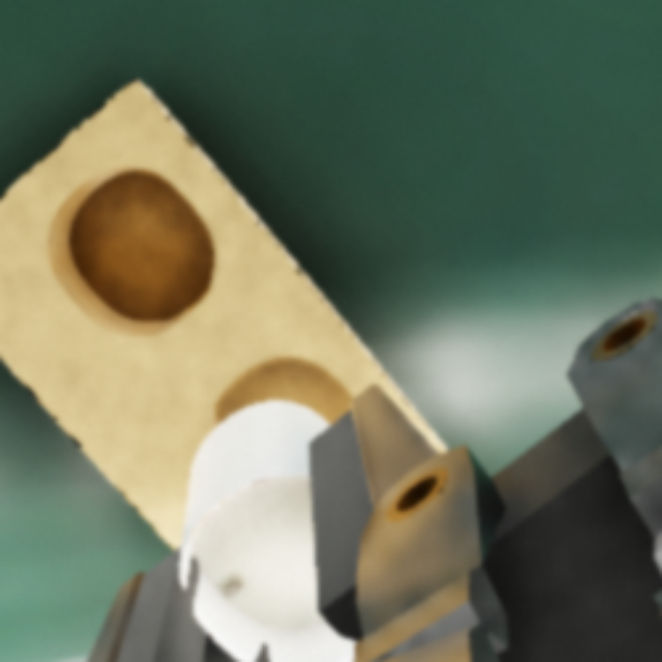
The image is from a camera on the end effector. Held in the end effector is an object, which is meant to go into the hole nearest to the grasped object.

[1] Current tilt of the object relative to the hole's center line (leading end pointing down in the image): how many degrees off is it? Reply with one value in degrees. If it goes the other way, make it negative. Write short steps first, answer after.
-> Leading end at [282, 488]
30 mm back along its center line: [293, 567]
If it were straight, that would be at [284, 550]
The difference has a component of 16.6 px down in the image
At about 6.98 px/mm, that's 16.6 / 6.98 = 2.4 mm
Its rear end leans asin(2.4 / 30) = 5° that way, so its leading end points up in the image
So: -5

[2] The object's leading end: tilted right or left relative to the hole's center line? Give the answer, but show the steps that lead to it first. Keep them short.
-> Leading end at [282, 488]
30 mm back along its center line: [293, 567]
If it were straight, that would be at [284, 550]
The difference has a component of 8.9 px right
At about 7.44 px/mm, that's 8.9 / 7.44 = 1.2 mm
Its rear end leans asin(1.2 / 30) = 2° that way, so its leading end points left
So: left

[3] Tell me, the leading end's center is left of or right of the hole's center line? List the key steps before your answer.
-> Leading end at [282, 488], hole at [292, 440]
Gap along the axis ≈ 30.5 mm
Pushed straight in, it lands at [280, 443]
Its miss has a component of 11.7 px left
Scale that way ≈ 5.28 px/mm
Offset = 11.7 / 5.28 = 2.2 mm
So: left

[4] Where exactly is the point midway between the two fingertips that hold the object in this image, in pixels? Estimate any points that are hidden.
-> [294, 553]

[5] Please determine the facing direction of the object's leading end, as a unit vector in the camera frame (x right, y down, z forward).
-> [-0.11, -0.41, 0.90]

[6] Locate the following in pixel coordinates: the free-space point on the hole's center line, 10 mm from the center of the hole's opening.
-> [293, 453]

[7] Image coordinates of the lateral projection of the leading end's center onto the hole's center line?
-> [295, 484]
